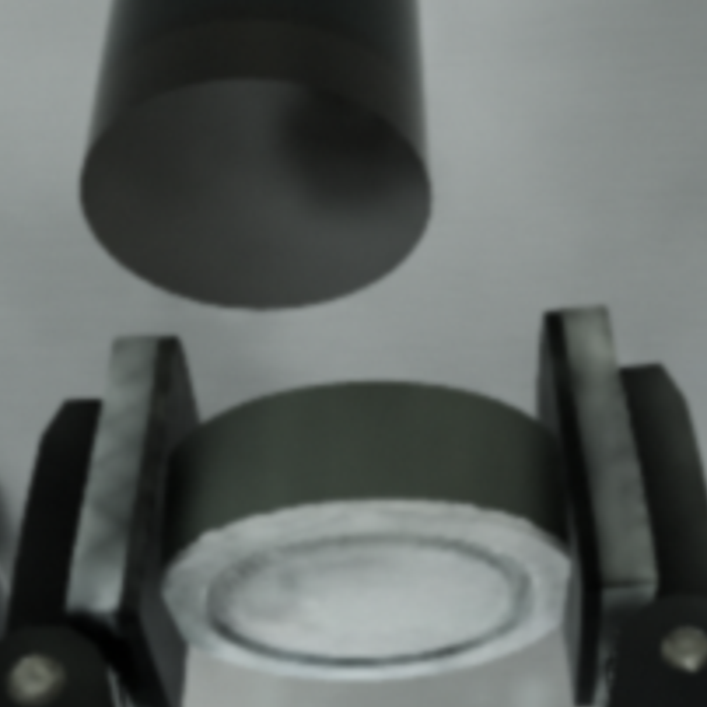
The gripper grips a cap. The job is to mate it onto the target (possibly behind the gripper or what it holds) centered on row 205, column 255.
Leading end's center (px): (365,489)
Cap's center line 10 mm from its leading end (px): (368,579)
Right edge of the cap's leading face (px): (564,484)
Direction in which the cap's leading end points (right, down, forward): [-0.05, -0.71, 0.70]
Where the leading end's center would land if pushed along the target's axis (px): (359,221)
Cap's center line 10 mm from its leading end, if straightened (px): (367,579)
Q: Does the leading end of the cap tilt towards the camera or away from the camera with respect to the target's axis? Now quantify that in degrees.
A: 0 degrees
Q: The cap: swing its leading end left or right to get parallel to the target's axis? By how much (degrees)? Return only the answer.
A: Right, 1 degree
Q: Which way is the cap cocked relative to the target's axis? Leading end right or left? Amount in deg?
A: Left, 1 degree
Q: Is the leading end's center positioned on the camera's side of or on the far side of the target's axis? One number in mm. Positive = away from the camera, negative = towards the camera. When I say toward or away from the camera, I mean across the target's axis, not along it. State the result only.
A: 2.5
